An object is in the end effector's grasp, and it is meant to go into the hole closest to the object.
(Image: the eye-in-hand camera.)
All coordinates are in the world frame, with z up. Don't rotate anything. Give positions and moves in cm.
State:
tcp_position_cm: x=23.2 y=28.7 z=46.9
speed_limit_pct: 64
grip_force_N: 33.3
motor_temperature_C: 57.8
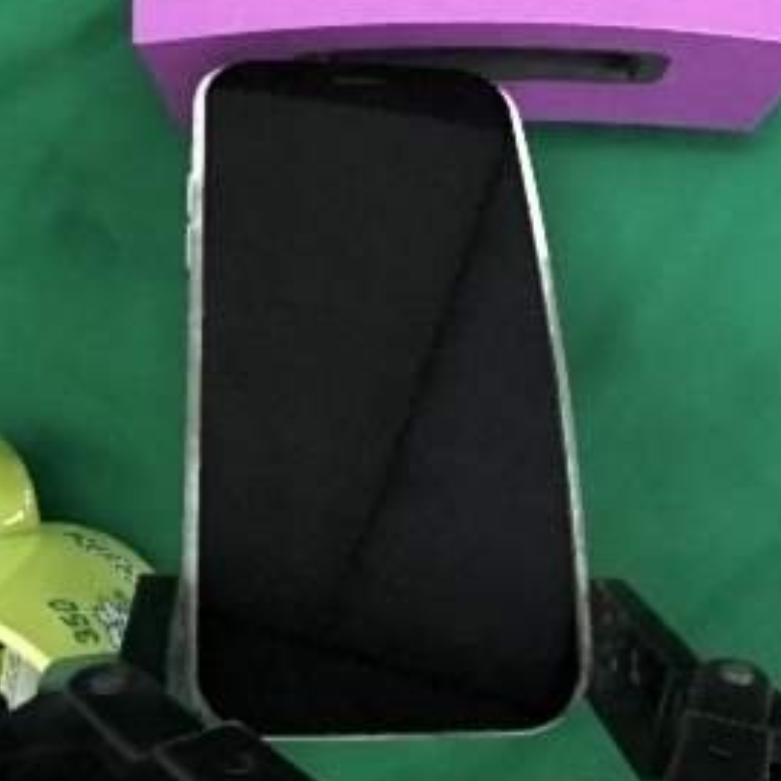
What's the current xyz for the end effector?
x=23.2 y=28.7 z=46.9
